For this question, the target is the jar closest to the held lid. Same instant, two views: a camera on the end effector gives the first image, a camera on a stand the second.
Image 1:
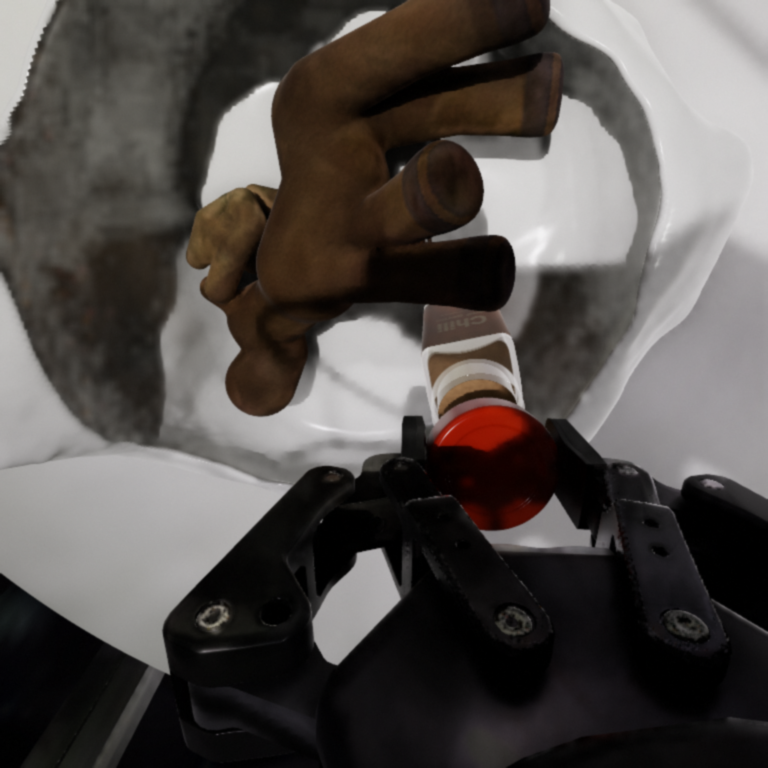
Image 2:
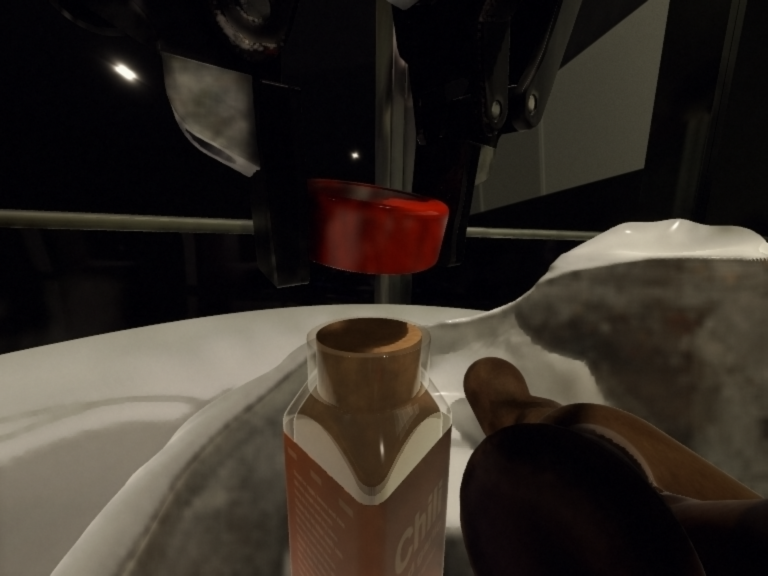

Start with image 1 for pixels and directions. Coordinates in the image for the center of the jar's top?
[477, 414]
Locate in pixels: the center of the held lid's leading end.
[485, 456]
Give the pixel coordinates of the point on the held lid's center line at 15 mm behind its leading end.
[493, 470]
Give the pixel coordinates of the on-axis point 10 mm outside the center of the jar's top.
[480, 427]
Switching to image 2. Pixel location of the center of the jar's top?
[369, 331]
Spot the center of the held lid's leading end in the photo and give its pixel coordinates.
[365, 244]
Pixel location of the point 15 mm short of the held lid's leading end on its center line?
[372, 192]
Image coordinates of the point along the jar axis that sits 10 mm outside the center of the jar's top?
[369, 300]
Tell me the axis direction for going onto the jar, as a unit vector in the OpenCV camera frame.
[-0.02, 0.99, 0.16]
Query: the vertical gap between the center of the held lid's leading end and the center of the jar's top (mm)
27 mm
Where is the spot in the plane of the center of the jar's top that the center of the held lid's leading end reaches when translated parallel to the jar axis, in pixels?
[364, 329]
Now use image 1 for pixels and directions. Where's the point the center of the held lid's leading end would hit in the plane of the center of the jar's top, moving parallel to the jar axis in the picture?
[478, 418]
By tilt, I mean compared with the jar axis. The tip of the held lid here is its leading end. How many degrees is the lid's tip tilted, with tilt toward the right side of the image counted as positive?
-7°
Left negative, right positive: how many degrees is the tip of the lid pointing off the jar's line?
-7°
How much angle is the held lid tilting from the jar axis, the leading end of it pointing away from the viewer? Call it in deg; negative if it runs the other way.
17
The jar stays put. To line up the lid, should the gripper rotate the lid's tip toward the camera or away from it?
Rotate the tip 17° toward the camera.
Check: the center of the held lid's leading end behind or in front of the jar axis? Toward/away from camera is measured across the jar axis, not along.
behind
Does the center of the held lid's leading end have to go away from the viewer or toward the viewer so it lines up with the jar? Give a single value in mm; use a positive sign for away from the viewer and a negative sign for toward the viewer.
-2
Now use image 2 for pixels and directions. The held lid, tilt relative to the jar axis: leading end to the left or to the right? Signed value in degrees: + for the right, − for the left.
-7
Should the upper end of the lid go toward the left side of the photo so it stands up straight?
Yes
